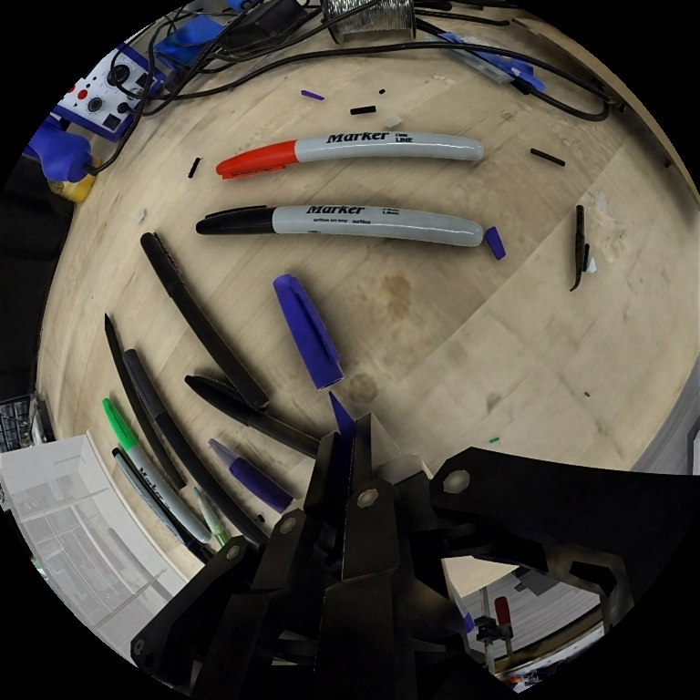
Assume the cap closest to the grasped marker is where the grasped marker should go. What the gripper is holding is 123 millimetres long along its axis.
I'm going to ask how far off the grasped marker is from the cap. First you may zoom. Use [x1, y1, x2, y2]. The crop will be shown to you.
[260, 350, 360, 450]
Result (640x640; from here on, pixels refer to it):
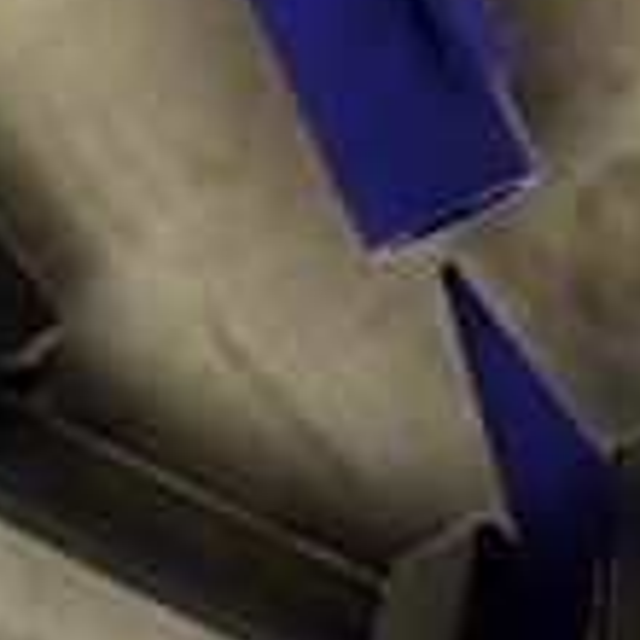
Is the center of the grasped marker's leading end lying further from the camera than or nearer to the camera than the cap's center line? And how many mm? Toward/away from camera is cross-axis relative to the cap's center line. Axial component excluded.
Hard to tell from this view: somewhere between 6.0 mm nearer and 15.0 mm further. I'd look again from closer, or from another side.
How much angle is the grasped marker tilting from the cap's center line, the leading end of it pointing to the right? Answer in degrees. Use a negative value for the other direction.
-1
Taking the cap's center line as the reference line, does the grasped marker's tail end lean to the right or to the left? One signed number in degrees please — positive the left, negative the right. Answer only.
-1
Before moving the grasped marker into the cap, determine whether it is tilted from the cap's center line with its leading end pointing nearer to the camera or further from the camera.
Further
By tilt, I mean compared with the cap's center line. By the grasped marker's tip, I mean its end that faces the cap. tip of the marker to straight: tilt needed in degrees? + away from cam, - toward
-12°
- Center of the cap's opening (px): (455, 217)
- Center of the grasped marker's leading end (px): (445, 265)
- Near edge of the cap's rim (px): (453, 211)
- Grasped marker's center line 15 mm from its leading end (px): (558, 485)
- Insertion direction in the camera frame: [-0.45, -0.88, 0.15]
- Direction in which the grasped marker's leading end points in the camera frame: [-0.46, -0.82, 0.35]
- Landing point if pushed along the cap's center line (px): (429, 231)
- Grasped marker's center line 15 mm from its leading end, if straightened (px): (556, 486)
